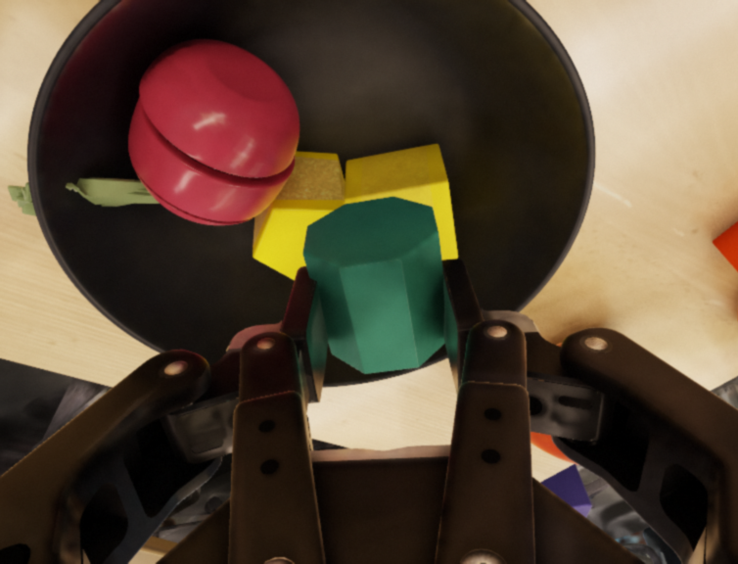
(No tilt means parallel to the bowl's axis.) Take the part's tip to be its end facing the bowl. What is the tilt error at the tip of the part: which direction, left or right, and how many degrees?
Right, 5°
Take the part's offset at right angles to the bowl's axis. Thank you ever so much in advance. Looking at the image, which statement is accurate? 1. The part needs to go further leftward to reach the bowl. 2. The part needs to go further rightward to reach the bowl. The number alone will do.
1
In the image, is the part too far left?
No
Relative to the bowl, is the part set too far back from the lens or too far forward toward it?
Too far back from the lens, 5.4 mm.
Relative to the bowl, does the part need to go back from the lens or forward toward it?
Forward toward the lens, 5.4 mm.
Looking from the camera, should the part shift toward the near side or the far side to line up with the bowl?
Near side
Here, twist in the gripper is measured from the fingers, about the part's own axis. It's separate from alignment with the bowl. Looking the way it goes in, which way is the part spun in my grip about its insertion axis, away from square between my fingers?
Counterclockwise
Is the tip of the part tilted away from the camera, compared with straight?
Yes
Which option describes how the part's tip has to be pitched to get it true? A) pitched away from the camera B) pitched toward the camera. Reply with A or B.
B
